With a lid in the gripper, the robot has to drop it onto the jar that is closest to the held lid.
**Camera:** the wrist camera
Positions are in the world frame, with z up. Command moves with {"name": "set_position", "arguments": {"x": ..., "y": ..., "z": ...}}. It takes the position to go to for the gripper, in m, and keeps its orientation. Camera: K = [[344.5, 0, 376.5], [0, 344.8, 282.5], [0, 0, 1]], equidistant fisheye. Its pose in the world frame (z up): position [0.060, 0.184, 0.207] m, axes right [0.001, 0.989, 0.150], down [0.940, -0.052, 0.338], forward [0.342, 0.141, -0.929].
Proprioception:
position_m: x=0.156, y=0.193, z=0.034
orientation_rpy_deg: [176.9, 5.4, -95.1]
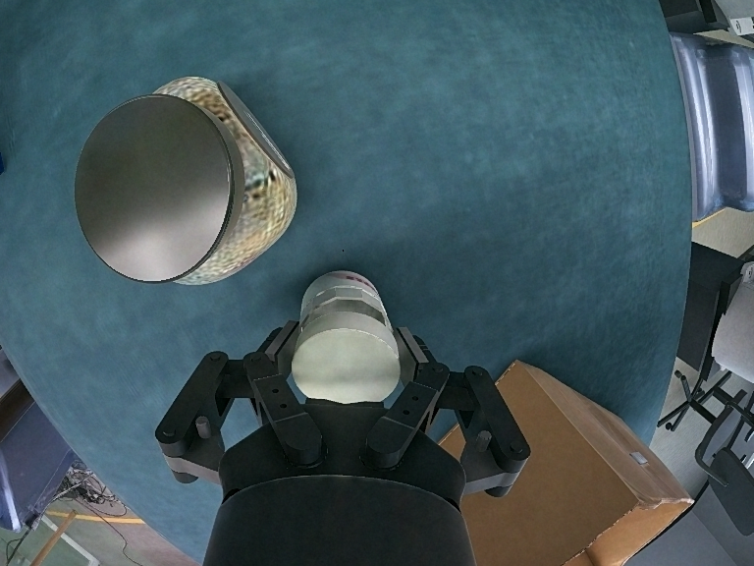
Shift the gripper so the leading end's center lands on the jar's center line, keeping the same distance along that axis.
{"name": "set_position", "arguments": {"x": 0.152, "y": 0.193, "z": 0.034}}
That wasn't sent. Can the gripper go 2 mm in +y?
{"name": "set_position", "arguments": {"x": 0.156, "y": 0.195, "z": 0.034}}
